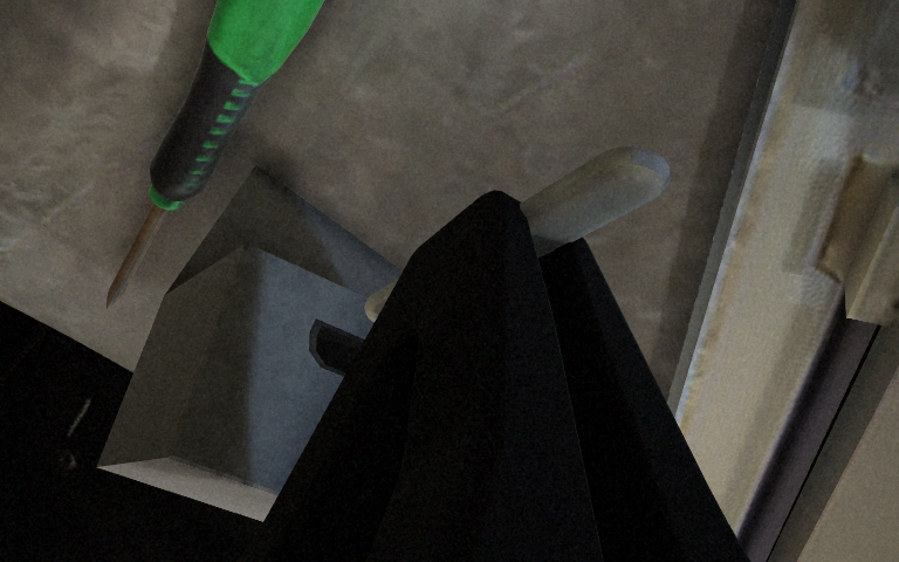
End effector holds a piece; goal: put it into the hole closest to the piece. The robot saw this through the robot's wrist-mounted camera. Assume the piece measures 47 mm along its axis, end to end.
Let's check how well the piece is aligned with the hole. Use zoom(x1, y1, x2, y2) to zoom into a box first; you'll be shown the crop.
zoom(260, 240, 440, 420)
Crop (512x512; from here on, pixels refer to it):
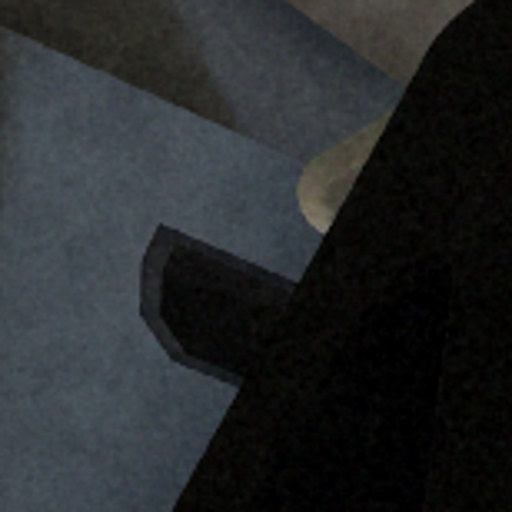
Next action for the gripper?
Swing the piece's back end 6° toward the bottom of the picture and 4° toward the viewer, pivoting on its leading end. Shift the piece 2.7 mm toward the bottom of the picture. Then slide it straight in.
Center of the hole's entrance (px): x=244, y=324
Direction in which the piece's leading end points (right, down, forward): [-0.53, 0.30, 0.79]
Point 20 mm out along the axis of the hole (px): x=466, y=259
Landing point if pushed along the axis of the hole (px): x=226, y=268
